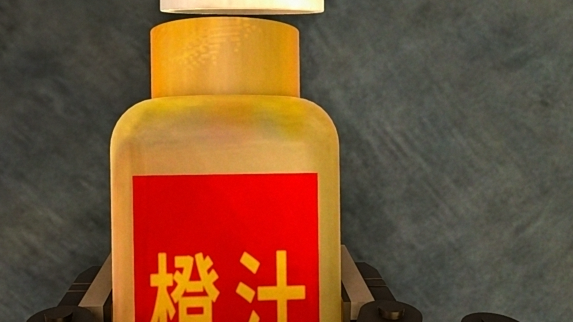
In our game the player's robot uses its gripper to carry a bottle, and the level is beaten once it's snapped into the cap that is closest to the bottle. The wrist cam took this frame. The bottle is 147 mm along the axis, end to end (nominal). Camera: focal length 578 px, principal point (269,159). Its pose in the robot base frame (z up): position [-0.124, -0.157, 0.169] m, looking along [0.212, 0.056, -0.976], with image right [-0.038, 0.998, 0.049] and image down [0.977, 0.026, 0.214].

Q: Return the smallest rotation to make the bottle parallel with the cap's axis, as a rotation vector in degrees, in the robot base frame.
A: [0, 12, 0]
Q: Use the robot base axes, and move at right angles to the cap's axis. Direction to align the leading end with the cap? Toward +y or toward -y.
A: +y
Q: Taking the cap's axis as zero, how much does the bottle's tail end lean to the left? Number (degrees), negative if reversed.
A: 0
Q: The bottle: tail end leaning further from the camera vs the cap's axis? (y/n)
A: no
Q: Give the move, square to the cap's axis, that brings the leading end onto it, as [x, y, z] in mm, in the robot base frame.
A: [-0.2, 4.2, -4.2]
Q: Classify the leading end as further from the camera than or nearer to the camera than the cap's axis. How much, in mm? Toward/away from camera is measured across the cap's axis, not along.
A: Unclear from this view: probably between 22 mm nearer and 5 mm further. A closer look or another angle would help.
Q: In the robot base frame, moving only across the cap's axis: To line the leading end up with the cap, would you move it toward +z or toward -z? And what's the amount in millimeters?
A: Hard to tell from this view: somewhere between 22 mm -z and 7 mm +z. I'd look again from closer, or from another side.
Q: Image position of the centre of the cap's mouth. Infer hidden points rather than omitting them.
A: (242,11)
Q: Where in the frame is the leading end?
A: (225,34)
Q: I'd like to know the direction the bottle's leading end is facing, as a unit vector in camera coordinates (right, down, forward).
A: [-0.01, -1.00, -0.01]
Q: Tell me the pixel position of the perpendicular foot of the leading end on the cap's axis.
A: (242,34)
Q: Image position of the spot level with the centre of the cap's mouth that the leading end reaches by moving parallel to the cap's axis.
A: (225,11)
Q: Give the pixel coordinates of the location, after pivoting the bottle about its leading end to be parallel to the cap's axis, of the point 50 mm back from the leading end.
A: (228,233)
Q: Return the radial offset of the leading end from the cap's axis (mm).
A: 6 mm
